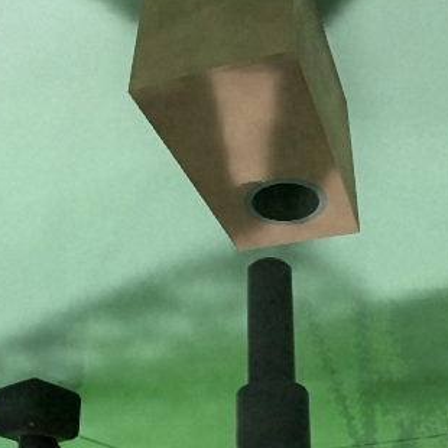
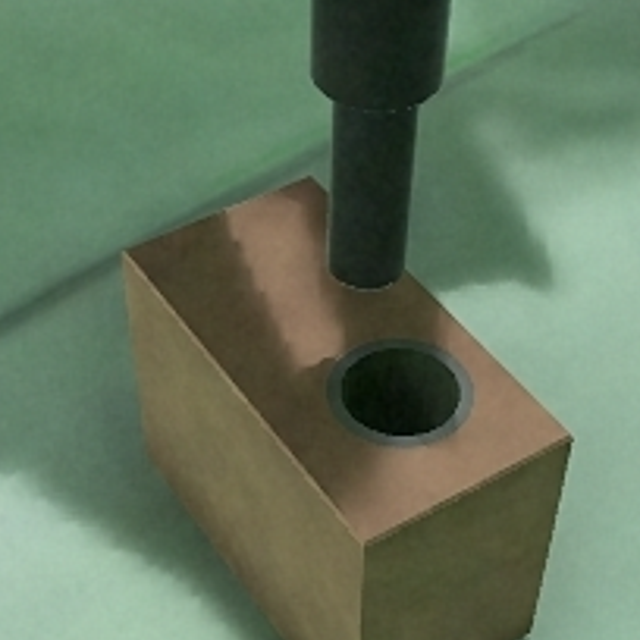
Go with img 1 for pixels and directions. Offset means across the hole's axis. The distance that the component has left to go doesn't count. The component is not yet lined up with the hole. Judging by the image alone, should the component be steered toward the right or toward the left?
Toward the right
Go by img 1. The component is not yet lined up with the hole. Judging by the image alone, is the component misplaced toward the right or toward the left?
Toward the left
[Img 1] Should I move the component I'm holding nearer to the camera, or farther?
I should move it farther.
